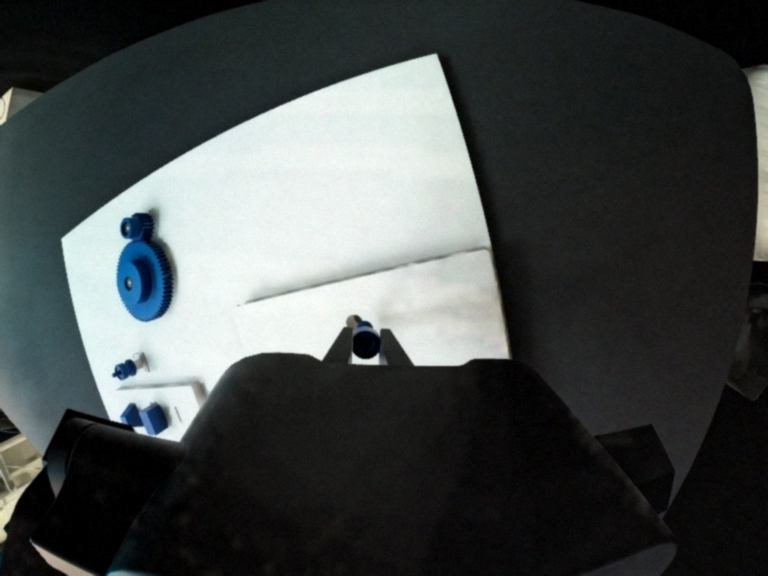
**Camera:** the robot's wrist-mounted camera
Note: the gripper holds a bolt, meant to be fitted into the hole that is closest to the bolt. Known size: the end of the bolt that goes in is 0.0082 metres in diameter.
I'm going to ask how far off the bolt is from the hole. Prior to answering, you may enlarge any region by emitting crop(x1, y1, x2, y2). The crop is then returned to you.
crop(330, 280, 430, 380)
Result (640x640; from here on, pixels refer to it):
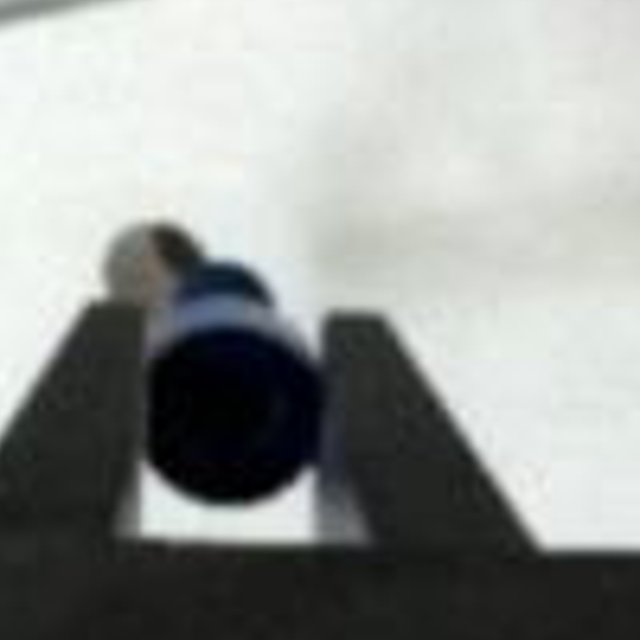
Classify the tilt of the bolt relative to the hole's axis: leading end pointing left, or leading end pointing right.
Left
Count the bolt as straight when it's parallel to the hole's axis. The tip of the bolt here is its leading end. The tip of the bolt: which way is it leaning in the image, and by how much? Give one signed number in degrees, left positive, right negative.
16°
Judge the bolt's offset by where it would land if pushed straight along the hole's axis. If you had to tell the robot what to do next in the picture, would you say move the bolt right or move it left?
I'd say move it left.
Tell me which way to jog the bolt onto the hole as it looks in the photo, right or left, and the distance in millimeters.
Left, 7.7 millimeters
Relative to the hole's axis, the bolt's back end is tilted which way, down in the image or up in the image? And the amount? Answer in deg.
Up, 2°
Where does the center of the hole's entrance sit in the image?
(156, 275)
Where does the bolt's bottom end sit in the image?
(222, 311)
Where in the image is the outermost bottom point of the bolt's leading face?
(223, 362)
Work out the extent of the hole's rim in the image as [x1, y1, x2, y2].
[103, 222, 209, 329]
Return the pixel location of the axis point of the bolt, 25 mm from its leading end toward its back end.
(225, 401)
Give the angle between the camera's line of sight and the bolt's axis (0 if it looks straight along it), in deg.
14°
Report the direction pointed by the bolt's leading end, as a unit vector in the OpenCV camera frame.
[-0.06, -0.13, 0.99]
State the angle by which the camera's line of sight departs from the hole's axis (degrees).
22°
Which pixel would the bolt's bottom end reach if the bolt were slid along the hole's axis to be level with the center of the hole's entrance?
(247, 285)
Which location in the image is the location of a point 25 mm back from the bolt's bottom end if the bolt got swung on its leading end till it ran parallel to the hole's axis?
(124, 407)
